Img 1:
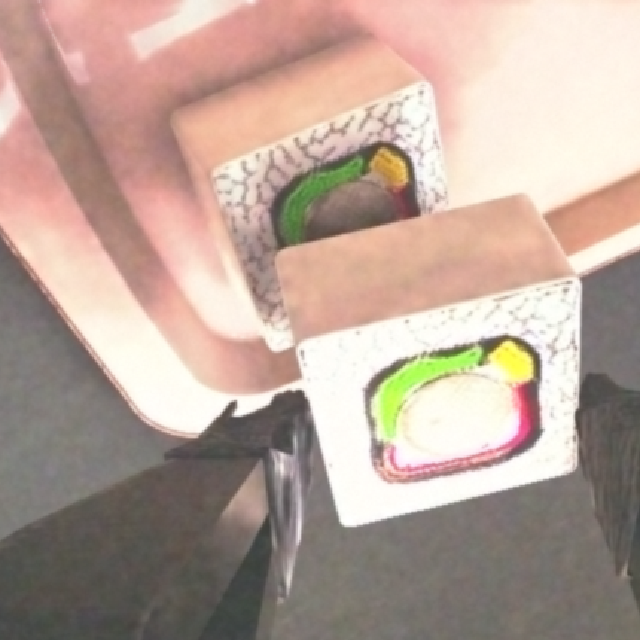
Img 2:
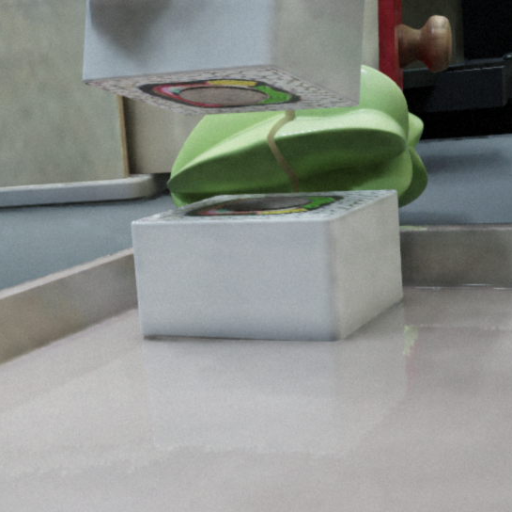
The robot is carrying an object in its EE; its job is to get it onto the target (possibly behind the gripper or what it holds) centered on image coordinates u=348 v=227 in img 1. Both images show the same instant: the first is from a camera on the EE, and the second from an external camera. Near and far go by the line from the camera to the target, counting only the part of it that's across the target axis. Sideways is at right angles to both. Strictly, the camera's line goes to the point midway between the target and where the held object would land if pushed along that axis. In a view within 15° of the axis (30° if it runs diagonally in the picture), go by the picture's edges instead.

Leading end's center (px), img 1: (416, 321)
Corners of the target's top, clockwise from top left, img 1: (206, 172), (434, 77), (463, 271), (273, 359)
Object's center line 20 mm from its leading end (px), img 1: (449, 409)
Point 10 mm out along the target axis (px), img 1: (375, 259)
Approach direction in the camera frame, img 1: [-0.44, -0.62, 0.65]
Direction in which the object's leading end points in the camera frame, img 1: [-0.21, -0.69, 0.69]
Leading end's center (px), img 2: (222, 97)
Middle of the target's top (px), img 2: (266, 202)
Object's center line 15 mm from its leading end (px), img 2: (227, 14)
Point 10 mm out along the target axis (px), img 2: (262, 146)
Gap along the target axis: 19.2 mm
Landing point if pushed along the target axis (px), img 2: (230, 204)
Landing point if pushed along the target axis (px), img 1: (363, 256)

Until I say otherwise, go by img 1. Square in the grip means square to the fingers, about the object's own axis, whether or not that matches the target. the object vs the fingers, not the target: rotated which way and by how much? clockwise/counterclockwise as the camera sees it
counterclockwise, 6°

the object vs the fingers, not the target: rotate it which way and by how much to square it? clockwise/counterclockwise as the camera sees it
clockwise, 6°

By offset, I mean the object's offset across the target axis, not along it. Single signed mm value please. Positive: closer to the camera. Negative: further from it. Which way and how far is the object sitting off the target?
-6.5

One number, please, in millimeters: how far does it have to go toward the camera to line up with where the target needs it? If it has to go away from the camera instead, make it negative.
+6.5 mm

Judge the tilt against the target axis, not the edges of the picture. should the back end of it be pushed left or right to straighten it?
right

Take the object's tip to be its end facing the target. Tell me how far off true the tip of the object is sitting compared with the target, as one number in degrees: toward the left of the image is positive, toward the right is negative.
-12°

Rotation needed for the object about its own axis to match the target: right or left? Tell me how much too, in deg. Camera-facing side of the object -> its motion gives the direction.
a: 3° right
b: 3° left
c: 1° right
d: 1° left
b

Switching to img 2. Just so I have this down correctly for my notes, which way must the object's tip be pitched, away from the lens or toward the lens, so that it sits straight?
Away

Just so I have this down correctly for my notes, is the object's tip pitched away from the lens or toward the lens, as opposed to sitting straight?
Toward

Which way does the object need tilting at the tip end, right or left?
Right

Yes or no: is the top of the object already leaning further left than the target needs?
no
